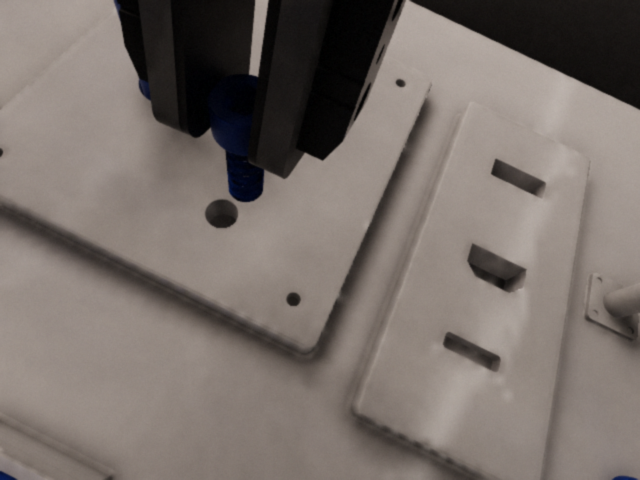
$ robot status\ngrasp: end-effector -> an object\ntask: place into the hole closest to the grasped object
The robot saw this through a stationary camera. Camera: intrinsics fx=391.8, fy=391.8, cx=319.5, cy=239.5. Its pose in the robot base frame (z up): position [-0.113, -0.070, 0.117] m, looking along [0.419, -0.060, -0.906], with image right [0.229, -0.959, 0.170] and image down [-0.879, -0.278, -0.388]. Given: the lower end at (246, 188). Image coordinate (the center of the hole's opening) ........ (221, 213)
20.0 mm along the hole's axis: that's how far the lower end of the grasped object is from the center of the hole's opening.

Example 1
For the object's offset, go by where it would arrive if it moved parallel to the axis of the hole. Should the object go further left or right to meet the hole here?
left
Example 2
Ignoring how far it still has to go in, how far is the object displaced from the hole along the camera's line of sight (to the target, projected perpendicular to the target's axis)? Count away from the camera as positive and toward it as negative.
-3.8 mm
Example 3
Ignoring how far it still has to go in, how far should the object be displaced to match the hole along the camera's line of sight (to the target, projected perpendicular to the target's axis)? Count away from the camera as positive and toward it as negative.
+3.8 mm
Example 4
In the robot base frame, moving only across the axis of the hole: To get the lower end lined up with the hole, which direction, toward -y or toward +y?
+y
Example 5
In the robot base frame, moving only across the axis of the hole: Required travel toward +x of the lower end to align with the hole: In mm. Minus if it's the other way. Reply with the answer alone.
+1.1
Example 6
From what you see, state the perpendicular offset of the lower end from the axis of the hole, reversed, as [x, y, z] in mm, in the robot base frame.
[1.1, 7.4, 0.0]
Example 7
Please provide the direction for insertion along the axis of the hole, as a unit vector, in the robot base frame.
[0.00, 0.00, -1.00]
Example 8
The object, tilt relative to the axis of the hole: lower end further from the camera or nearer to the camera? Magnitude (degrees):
2.8 deg nearer
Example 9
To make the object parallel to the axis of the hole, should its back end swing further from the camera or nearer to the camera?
Nearer
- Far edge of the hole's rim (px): (221, 199)
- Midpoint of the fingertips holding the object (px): (250, 93)
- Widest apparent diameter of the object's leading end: 34 px
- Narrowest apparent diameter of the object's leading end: 28 px
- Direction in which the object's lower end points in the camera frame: [-0.16, 0.43, 0.89]
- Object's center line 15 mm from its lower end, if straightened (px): (246, 150)
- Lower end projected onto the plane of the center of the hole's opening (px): (246, 224)
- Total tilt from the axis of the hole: 2.8 deg
